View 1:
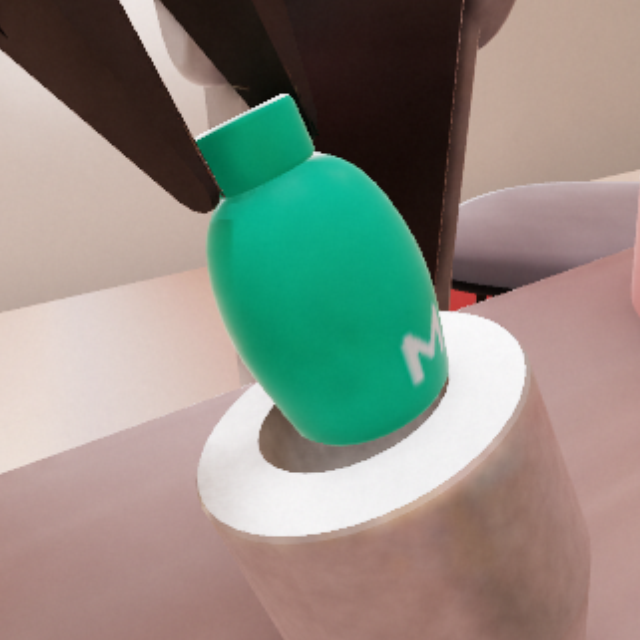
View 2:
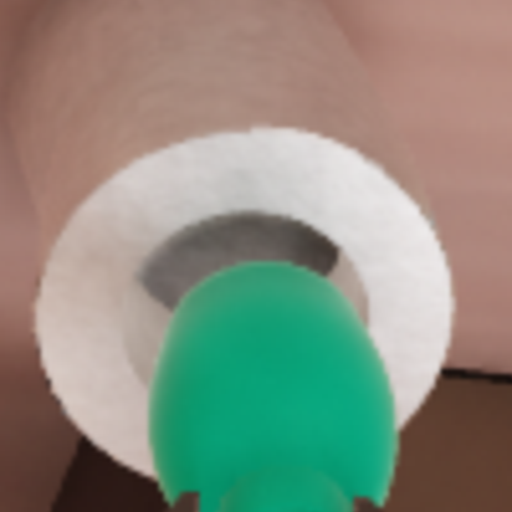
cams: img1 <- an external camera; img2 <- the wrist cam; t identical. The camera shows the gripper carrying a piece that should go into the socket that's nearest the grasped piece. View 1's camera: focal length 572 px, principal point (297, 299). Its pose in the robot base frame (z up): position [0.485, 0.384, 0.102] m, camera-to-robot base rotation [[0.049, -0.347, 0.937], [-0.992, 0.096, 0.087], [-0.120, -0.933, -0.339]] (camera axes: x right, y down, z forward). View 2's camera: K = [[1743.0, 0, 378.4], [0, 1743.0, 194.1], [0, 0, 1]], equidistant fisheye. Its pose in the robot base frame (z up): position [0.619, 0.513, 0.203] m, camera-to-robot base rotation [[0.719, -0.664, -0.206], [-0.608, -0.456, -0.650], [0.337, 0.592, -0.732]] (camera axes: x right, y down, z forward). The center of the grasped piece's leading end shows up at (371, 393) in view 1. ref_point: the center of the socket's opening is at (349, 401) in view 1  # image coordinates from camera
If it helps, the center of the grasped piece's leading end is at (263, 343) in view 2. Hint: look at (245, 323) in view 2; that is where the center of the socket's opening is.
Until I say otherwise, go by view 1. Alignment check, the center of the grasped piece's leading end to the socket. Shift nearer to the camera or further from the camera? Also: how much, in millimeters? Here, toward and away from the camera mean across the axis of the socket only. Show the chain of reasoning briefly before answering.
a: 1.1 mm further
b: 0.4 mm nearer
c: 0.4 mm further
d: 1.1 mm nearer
View 1: leading end at (371, 393), socket at (349, 401)
View 2: leading end at (263, 343), socket at (245, 323)
Let g be the gap along the axis, d the offset away from view 1's camera, and s the offset to the right in view 1
s ≈ 3.2 mm
In view 1 it looks -0.4 mm out along the axis: 0.87 g + 0.49 d - 0.01 s = -0.4
In view 2 it looks 2.6 mm out along the axis: 0.5 g - 0.65 d + 0.57 s = 2.6
Solving: g = 0.2 mm, d = -1.1 mm
=> a
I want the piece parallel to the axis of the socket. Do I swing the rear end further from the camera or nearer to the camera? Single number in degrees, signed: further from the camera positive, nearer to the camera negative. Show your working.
Leading end at (371, 393)
30 mm back along its center line: (279, 200)
If it were straight, that would be at (281, 198)
The difference has a component of 0.5 px nearer to the camera
At about 1.19 px/mm, that's 0.5 / 1.19 = 0.4 mm
Its rear end leans asin(0.4 / 30) = 1° that way, so its leading end points further from the camera
=> +1
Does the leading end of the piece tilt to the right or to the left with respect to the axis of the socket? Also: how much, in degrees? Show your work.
Leading end at (371, 393)
30 mm back along its center line: (279, 200)
If it were straight, that would be at (281, 198)
The difference has a component of 2.6 px to the left
At about 8.08 px/mm, that's 2.6 / 8.08 = 0.3 mm
Its rear end leans asin(0.3 / 30) = 1° that way, so its leading end points to the right
=> 1° right
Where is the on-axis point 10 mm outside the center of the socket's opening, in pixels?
(321, 342)
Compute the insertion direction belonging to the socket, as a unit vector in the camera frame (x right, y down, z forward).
[0.41, 0.86, 0.31]
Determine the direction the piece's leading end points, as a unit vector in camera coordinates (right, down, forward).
[0.42, 0.85, 0.32]
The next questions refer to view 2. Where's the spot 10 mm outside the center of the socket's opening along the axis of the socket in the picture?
(251, 368)
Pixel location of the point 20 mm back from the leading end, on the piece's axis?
(274, 440)
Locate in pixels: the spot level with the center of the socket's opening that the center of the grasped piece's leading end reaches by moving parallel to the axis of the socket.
(263, 343)
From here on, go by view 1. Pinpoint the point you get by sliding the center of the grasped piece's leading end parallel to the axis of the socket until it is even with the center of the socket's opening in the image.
(371, 394)
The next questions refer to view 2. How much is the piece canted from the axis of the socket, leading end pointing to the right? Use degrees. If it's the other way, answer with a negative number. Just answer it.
+1
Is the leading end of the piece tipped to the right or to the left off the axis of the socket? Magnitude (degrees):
1° right
